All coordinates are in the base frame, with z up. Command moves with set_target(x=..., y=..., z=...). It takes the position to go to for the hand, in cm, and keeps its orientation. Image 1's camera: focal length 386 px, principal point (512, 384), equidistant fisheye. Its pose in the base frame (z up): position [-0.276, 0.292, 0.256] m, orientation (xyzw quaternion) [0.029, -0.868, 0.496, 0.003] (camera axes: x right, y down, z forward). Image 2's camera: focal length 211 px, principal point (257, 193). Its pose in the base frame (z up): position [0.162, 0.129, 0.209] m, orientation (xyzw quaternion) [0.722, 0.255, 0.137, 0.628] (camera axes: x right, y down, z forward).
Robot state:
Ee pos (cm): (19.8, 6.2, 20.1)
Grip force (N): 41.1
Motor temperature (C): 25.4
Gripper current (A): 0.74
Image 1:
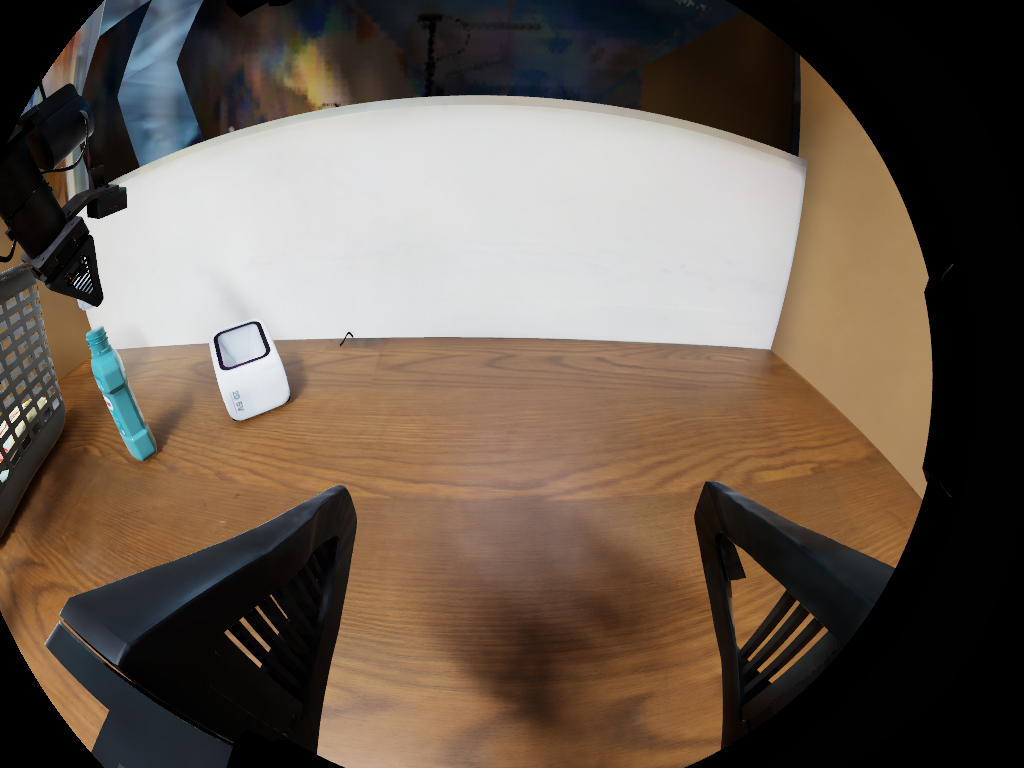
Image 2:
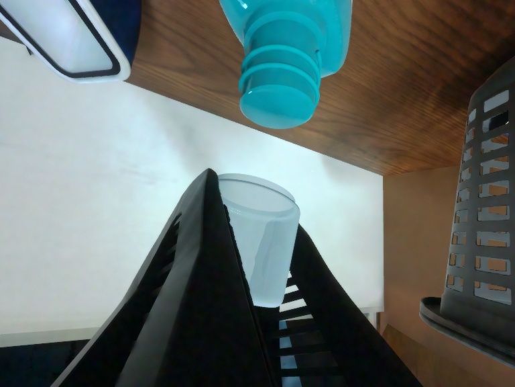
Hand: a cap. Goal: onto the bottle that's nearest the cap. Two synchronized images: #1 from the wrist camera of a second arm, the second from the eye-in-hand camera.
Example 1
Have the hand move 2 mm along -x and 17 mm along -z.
set_target(x=19.6, y=6.2, z=18.4)
